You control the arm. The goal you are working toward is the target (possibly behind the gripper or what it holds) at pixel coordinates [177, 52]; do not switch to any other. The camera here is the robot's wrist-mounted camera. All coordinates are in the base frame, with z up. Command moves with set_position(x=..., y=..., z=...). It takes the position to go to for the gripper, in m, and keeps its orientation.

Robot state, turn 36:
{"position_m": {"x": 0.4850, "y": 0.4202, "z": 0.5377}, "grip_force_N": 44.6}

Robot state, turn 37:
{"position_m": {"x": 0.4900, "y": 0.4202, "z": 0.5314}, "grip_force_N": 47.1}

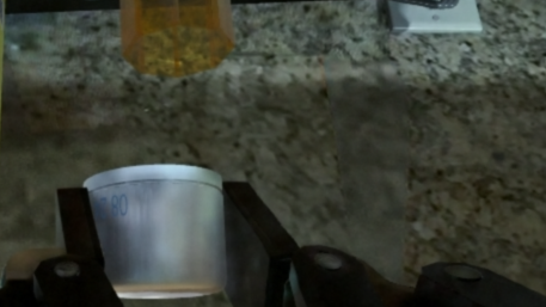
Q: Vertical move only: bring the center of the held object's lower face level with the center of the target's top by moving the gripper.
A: set_position(x=0.4900, y=0.4202, z=0.5013)

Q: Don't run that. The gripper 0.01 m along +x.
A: set_position(x=0.5000, y=0.4202, z=0.5314)
